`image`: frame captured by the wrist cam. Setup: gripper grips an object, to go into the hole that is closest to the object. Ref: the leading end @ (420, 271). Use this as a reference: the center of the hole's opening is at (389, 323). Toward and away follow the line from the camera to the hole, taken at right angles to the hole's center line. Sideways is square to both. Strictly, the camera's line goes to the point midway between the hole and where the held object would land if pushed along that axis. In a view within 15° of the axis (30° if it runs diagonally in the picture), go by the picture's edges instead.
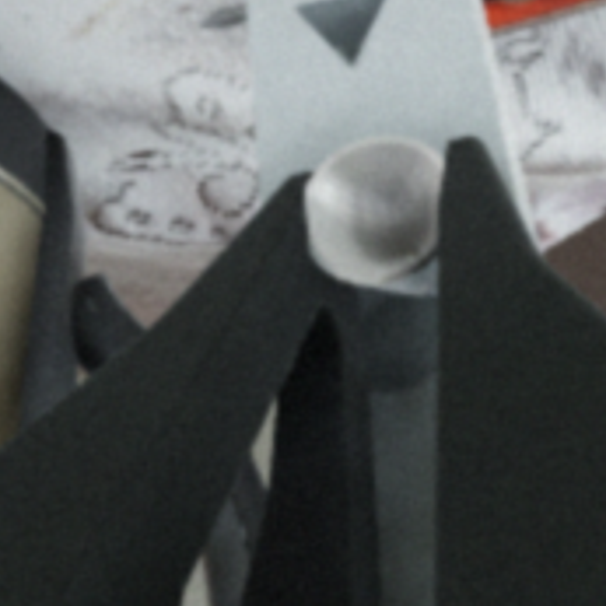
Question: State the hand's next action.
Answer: Tilt the object's back end 2° away from the camera, pivoting on its leading end. Move the object 6.0 mm left and 3.2 mm towards the camera. Then slide it straight in.
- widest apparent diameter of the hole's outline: 147 px
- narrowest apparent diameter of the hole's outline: 132 px
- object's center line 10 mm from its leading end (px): (400, 239)
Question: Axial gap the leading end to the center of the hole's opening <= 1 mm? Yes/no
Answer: yes
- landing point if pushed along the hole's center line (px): (421, 273)
